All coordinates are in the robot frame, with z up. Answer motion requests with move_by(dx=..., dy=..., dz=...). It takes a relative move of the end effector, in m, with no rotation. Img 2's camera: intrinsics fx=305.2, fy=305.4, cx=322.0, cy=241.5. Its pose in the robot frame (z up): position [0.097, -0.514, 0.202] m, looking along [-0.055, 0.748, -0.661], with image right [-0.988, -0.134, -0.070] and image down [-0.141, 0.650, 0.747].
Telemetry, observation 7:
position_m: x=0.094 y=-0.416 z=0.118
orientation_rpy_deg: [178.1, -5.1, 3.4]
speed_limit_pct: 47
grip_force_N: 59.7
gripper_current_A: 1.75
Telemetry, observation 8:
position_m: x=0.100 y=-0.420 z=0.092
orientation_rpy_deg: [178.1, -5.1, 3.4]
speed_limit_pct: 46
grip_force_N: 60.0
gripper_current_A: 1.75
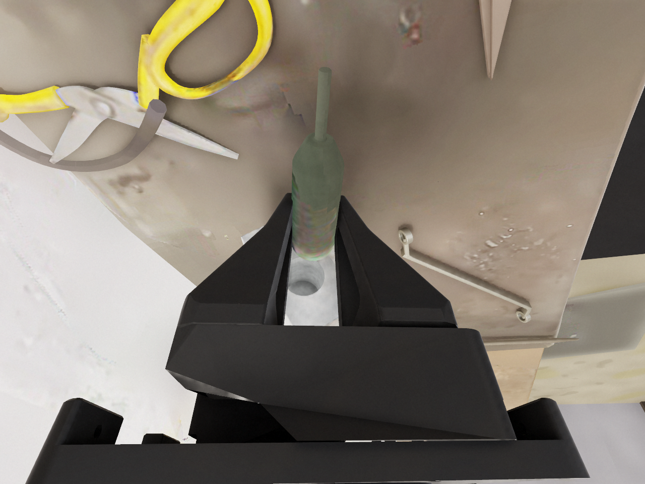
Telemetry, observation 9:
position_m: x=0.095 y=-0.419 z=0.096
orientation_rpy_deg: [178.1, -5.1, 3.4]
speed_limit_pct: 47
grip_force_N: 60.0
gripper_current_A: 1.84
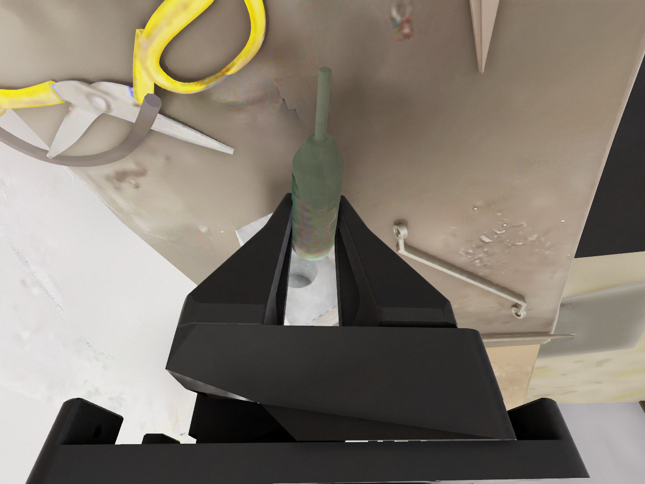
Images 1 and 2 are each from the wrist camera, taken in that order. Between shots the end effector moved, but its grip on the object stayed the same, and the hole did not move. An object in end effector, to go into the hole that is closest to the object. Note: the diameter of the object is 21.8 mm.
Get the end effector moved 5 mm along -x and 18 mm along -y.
move_by(dx=-0.005, dy=-0.018, dz=0.000)
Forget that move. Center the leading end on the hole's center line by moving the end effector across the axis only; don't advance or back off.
move_by(dx=0.007, dy=0.001, dz=0.003)
